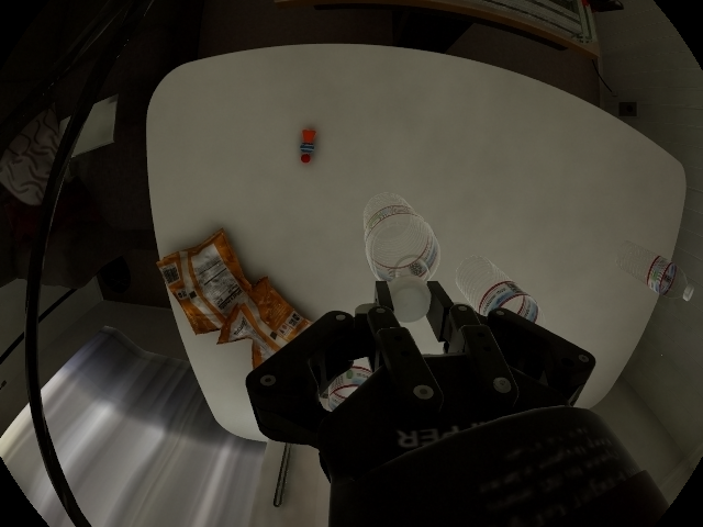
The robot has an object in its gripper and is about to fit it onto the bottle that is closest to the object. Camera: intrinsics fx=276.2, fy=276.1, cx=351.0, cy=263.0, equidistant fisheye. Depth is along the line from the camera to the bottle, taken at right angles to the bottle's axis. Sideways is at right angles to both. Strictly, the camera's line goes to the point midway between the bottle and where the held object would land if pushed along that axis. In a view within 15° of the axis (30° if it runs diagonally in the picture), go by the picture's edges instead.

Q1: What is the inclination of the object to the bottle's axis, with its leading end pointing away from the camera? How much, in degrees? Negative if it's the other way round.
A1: 3
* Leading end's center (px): [406, 295]
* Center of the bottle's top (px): [414, 279]
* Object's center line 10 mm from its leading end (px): [409, 302]
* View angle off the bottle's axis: 28°
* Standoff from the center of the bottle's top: 18.5 mm
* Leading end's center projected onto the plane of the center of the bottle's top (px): [401, 282]
